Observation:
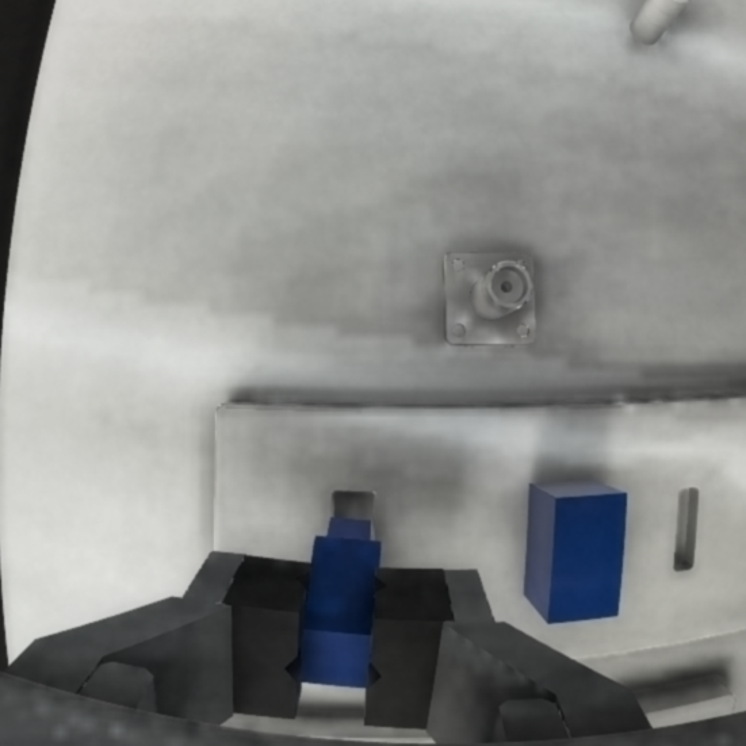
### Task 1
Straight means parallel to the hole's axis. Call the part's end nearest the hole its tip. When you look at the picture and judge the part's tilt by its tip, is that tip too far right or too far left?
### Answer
The tip is too far right.

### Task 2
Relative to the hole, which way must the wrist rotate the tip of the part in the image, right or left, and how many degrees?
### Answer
Left, 2 degrees

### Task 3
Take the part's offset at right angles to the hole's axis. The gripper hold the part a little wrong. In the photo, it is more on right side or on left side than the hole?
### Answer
Left side

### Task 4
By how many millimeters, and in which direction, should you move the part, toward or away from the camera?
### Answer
2.5 mm toward the camera

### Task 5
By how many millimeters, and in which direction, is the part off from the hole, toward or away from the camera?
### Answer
2.5 mm away from the camera

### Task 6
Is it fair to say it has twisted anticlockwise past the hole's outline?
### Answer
No

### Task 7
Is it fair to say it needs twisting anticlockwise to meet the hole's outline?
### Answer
Yes

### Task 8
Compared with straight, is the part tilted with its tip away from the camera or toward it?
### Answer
It's tilted with its tip toward the camera.

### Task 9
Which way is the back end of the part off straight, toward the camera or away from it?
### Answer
Away from the camera, by 15°.

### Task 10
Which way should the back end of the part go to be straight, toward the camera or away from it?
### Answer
Toward the camera, by 15°.
